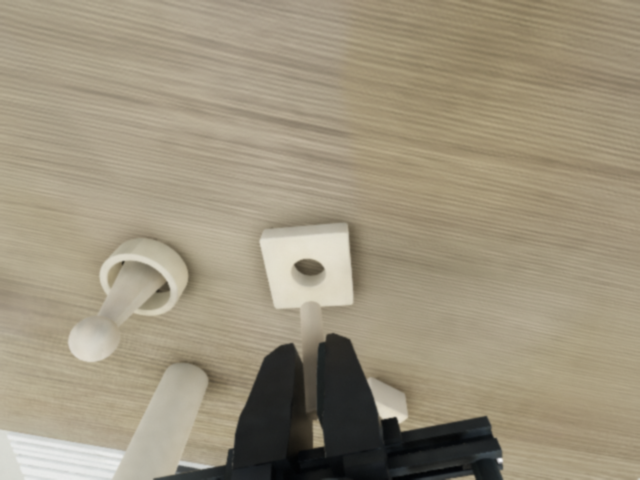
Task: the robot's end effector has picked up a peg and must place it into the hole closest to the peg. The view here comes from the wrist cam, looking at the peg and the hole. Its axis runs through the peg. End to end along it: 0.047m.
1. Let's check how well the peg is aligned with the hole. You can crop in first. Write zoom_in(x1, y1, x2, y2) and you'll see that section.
zoom_in(220, 210, 430, 420)
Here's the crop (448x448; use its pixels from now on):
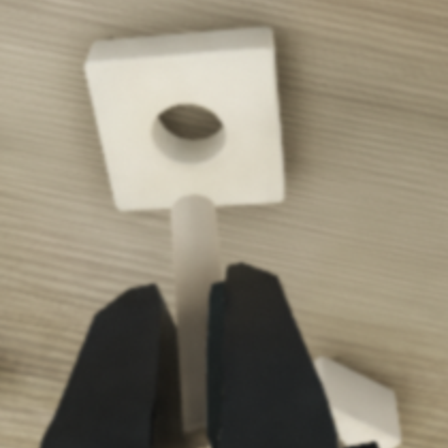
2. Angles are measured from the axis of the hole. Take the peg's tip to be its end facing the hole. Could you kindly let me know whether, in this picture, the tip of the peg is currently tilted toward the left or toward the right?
The tip is tilted toward the left.
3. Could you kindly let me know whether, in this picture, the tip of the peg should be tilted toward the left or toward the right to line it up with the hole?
The tip should be tilted toward the right.
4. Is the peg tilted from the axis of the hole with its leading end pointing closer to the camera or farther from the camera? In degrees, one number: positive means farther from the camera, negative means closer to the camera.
-9
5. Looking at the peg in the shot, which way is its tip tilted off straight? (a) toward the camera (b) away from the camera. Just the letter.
a
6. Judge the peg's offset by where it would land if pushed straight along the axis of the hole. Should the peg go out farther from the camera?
Yes
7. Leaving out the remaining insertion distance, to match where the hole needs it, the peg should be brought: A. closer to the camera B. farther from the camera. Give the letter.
B
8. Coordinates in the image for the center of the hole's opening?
[188, 135]
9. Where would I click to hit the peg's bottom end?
[193, 207]
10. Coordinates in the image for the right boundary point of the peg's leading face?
[215, 207]
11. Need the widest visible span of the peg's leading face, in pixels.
44
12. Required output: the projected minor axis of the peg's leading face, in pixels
28
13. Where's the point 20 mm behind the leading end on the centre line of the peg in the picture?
[199, 293]
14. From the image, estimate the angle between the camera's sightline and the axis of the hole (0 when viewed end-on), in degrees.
37
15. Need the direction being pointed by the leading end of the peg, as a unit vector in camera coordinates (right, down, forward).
[-0.08, -0.66, 0.75]
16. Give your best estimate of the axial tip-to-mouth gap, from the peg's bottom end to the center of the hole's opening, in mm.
32
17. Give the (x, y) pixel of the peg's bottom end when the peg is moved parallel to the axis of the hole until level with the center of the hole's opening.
[204, 115]
